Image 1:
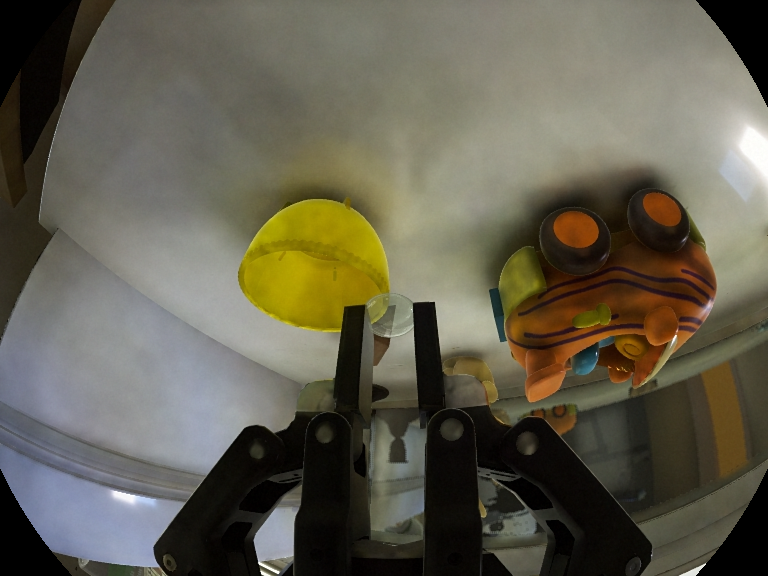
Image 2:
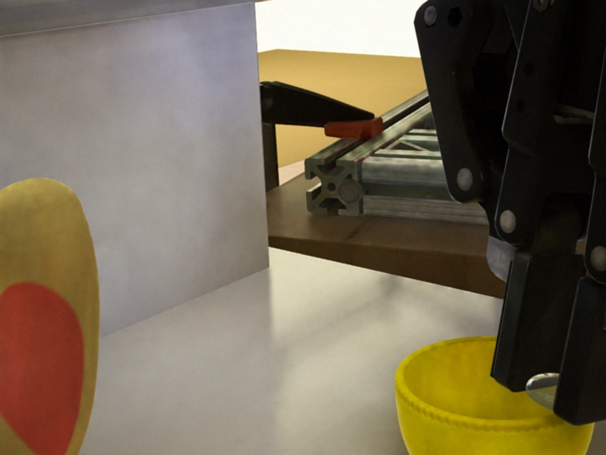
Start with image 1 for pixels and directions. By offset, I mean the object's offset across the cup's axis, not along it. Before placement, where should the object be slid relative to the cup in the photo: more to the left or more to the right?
It should be slid more to the left.
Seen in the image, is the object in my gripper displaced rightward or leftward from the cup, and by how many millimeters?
Rightward, 29 mm
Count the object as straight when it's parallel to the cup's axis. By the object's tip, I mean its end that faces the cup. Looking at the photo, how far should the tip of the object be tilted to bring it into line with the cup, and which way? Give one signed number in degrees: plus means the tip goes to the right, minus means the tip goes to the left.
-2°
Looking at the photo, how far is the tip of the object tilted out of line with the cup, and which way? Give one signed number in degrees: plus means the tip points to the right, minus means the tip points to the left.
2°
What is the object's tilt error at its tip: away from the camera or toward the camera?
The tip is off by 16° away from the camera.
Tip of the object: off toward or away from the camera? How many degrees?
Away, 16°
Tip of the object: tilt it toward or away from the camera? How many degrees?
Toward, 16°
